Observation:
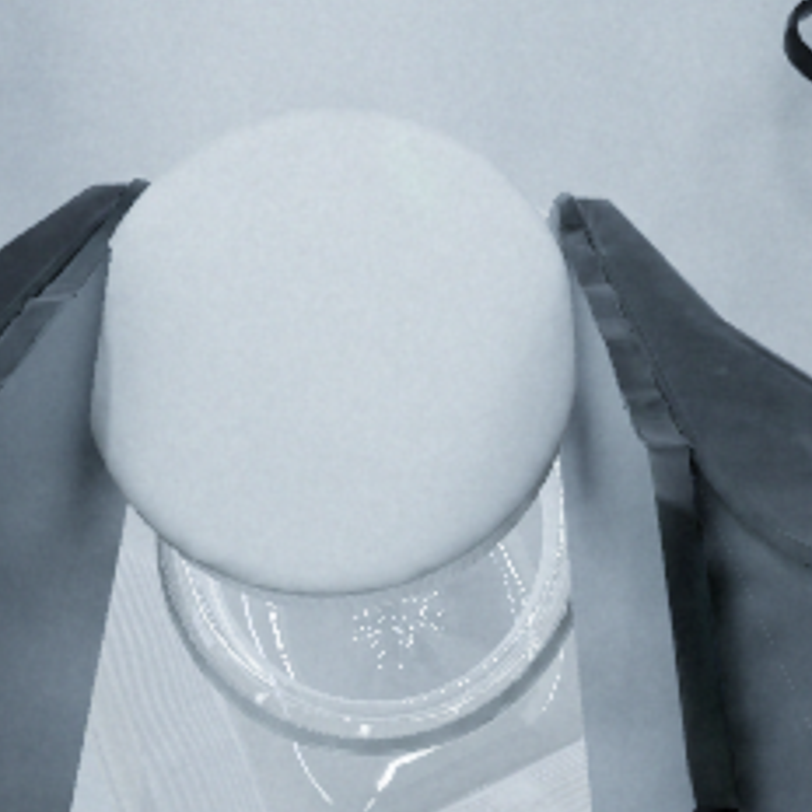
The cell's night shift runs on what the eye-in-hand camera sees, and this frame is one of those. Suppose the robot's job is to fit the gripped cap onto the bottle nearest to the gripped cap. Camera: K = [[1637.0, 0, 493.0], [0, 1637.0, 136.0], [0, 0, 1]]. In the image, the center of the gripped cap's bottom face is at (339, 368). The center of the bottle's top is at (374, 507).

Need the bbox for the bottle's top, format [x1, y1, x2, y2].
[168, 307, 578, 725]
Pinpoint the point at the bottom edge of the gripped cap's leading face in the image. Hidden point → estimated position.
(331, 611)
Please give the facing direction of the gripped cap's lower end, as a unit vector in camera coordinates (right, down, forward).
[-0.04, 0.34, 0.94]
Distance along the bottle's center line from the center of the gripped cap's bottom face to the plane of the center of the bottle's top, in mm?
Hard to tell from nearly end-on: probably 0 to 11 mm. A side view would settle it.
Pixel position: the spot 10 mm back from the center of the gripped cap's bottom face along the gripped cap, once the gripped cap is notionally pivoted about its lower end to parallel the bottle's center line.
(333, 345)
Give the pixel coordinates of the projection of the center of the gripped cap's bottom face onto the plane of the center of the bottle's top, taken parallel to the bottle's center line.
(342, 383)
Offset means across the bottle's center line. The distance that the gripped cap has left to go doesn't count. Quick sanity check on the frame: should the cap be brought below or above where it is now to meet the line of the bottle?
Below
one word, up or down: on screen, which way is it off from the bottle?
up
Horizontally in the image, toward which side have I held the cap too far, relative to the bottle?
The left.
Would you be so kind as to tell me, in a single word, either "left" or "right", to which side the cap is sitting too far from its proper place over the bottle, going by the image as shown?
left
